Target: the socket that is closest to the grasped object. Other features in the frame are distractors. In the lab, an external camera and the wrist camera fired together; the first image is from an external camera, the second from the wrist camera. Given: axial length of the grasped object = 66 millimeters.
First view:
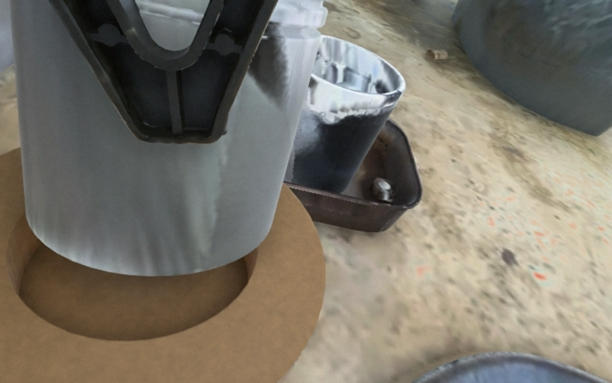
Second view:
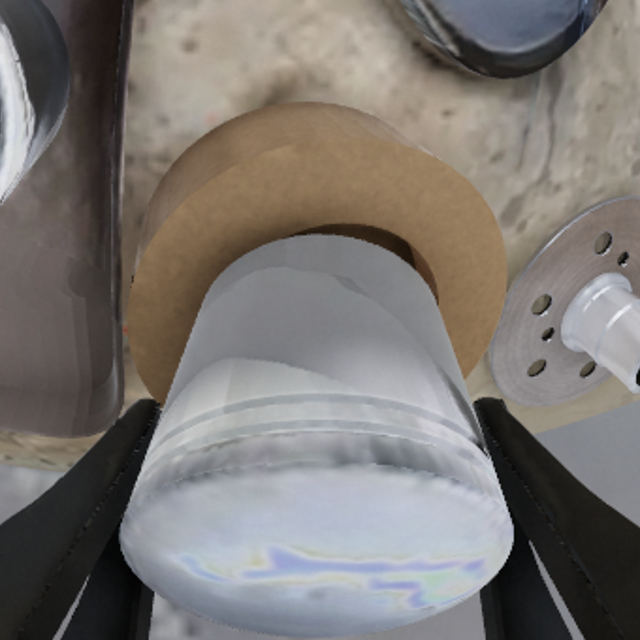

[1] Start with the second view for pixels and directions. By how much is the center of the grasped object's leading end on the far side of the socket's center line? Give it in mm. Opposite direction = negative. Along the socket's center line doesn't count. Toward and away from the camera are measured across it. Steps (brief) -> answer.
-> The second view: leading end at [319, 343], socket at [331, 330]
The first view: leading end at [162, 202], socket at [146, 236]
Let g be the gap along the axis, d the offset away from the second view's camera, and s the offset to the right in the second view
s ≈ -4.0 mm
In the second view it looks 1.7 mm out along the axis: 0.62 g + 0.78 d + 0.02 s = 1.7
In the first view it looks 3.7 mm across the axis (right is positive): -0.99 d + 0.16 s = 3.7
Solving: g = 8.4 mm, d = -4.4 mm
Final answer: -4.4
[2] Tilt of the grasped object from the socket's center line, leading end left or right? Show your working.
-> Leading end at [319, 343]
50 mm back along its center line: [322, 520]
If it were straight, that would be at [387, 510]
The difference has a component of 63.8 px left
At about 6.13 px/mm, that's 63.8 / 6.13 = 10.4 mm
Its back end leans asin(10.4 / 50) = 12° that way, so its leading end points right
Final answer: right
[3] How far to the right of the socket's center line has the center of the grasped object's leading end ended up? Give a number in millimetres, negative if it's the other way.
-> -4.0
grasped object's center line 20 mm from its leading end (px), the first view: [166, 132]
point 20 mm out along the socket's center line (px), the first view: [147, 181]
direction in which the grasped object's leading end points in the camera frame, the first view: [-0.23, 0.85, 0.47]
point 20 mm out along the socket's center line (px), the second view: [353, 380]
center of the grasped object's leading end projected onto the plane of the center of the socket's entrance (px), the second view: [311, 323]
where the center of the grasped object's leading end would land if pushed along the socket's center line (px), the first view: [160, 223]
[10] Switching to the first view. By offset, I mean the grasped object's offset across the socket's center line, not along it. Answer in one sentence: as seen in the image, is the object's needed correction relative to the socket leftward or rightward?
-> Its needed correction is leftward.
